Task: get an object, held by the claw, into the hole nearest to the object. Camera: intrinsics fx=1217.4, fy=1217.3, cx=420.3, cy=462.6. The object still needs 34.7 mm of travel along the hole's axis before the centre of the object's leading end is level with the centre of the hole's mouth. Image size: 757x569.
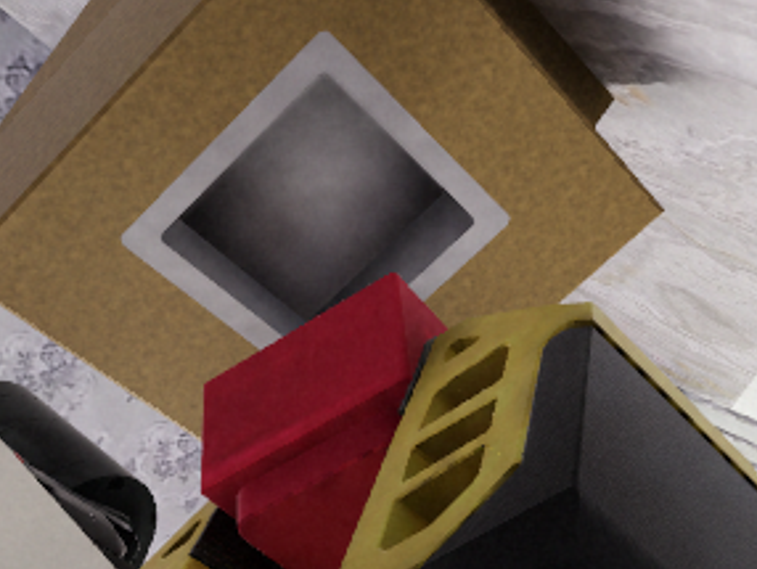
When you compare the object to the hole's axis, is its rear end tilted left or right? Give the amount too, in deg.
Left, 10°
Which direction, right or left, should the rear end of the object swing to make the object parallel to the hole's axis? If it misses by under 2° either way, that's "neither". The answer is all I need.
Right
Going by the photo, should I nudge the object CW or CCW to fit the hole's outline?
Nudge it 6° CCW.
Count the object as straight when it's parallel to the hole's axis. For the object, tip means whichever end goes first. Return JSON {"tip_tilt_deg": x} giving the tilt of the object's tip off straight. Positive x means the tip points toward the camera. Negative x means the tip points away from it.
{"tip_tilt_deg": 9}
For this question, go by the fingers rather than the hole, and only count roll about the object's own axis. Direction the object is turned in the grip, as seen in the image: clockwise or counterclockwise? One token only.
clockwise
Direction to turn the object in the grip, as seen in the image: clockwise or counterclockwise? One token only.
counterclockwise
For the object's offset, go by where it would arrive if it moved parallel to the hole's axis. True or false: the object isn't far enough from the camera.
False
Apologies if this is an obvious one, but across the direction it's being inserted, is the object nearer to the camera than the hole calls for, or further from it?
further
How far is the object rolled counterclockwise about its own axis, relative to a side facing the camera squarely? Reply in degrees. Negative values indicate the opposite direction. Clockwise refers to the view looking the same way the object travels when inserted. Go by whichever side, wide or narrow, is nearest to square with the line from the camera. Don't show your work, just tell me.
32
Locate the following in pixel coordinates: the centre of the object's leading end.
[365, 396]
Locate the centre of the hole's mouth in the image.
[322, 229]
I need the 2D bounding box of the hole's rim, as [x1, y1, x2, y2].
[157, 69, 477, 366]
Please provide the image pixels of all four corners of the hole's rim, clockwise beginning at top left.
[323, 69], [477, 221], [320, 366], [157, 238]
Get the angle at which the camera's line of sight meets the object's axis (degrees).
45°
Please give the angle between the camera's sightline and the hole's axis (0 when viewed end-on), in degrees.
28°
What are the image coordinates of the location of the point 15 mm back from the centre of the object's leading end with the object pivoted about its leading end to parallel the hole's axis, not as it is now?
[388, 460]
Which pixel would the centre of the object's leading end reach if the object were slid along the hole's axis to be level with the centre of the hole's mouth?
[323, 276]
